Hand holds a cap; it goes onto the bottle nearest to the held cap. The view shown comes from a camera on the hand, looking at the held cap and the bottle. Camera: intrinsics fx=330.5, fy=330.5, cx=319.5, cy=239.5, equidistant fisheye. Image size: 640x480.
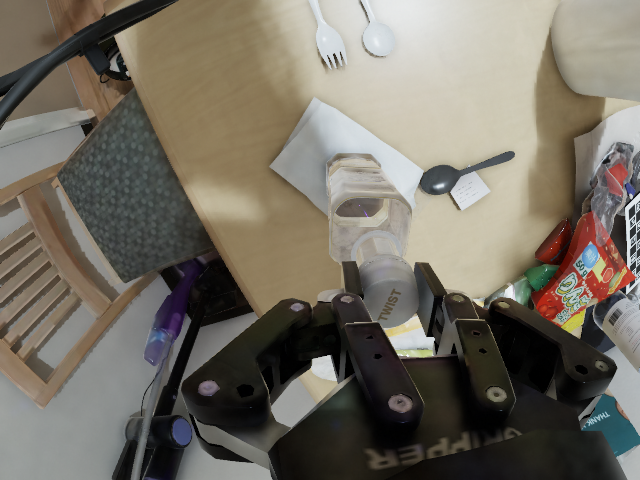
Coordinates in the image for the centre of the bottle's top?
(381, 271)

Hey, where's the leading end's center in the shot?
(383, 280)

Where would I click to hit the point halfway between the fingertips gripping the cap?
(383, 278)

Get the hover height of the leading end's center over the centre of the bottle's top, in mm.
17.9

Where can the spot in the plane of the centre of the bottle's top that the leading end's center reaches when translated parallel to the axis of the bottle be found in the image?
(378, 264)

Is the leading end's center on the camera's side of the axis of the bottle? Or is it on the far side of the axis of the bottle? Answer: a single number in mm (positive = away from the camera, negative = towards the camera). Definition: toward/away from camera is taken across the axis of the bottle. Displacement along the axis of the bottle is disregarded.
-4.9

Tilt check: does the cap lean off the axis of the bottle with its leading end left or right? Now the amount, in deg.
1° right

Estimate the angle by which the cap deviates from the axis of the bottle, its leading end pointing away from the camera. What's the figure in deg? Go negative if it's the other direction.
0

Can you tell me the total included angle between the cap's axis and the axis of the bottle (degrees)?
1
